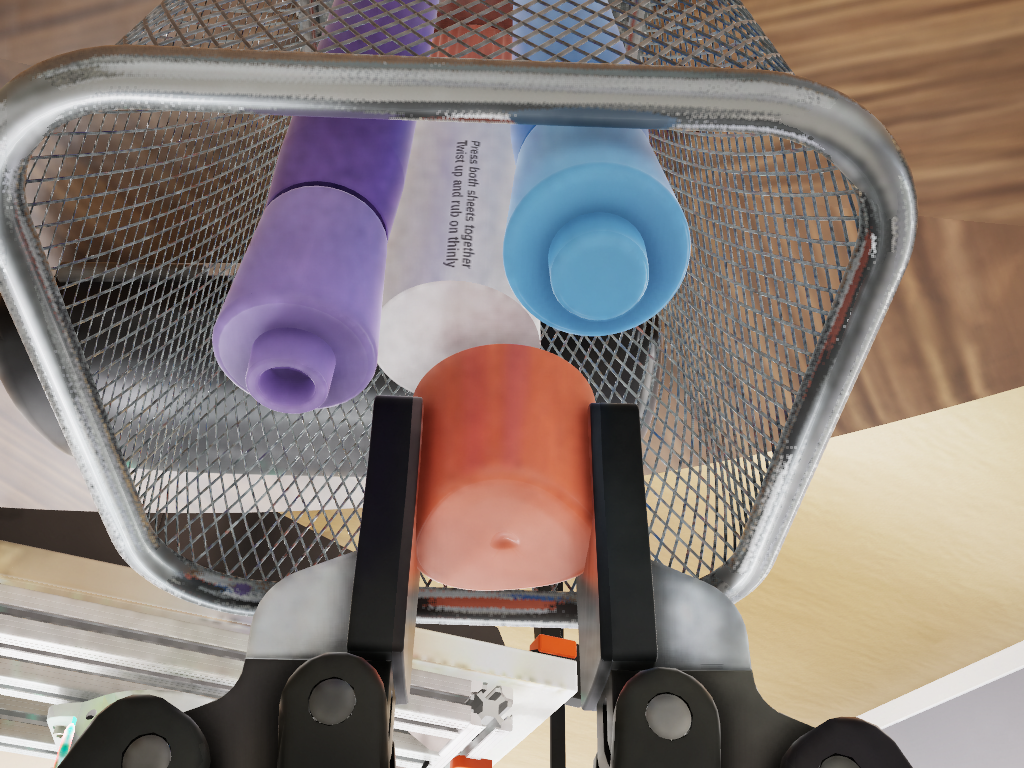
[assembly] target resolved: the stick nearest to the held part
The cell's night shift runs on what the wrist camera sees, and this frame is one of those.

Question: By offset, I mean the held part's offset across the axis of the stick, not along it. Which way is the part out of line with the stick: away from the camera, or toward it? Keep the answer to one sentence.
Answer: It is out of line away from the camera.
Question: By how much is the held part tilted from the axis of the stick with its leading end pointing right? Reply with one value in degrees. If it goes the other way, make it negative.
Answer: -1.3
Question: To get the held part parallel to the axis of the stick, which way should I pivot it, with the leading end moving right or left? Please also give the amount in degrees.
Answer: 1.3° right
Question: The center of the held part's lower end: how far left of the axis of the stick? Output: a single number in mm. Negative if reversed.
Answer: -8
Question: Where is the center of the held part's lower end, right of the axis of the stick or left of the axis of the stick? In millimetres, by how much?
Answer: 8 mm right
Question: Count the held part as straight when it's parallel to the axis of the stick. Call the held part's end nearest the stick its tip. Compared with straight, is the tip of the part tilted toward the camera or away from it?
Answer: The tip is tilted 2.3° away from the camera.
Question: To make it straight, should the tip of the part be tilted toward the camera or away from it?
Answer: The tip should be tilted 2.3° toward the camera.
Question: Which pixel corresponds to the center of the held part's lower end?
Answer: (503, 411)
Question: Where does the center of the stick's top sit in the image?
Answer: (455, 345)
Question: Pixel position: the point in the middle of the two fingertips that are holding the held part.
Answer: (504, 434)
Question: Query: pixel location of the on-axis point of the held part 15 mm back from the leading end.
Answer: (504, 487)
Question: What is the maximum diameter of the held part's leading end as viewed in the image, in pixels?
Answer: 184
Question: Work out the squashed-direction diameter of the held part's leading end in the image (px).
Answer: 129
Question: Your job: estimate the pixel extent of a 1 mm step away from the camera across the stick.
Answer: 4.7
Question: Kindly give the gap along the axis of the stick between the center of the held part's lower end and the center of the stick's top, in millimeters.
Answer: 9
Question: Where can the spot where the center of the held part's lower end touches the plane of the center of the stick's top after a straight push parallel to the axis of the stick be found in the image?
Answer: (504, 369)
